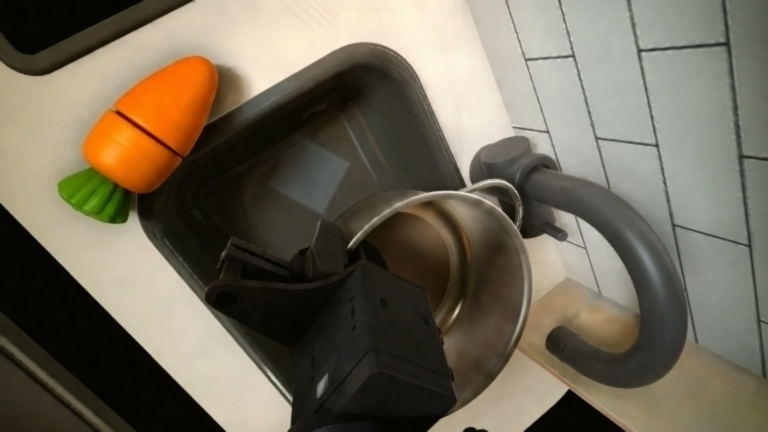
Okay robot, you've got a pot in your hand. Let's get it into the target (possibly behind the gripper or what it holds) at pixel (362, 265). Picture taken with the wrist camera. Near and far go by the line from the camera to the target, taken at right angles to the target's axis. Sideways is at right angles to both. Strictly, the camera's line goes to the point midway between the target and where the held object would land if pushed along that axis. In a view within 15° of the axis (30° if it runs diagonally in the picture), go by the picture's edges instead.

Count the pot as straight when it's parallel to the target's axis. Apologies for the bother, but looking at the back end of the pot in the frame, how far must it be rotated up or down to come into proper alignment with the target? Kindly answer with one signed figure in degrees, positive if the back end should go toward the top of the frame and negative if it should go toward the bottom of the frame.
-3°
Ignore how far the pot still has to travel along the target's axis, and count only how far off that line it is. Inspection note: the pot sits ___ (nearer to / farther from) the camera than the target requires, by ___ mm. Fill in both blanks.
Farther from, 5.8 mm
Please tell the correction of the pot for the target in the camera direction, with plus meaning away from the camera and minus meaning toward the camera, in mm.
-5.8 mm
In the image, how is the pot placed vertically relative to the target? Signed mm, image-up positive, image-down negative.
+5.6 mm
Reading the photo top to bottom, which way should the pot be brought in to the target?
Toward the bottom
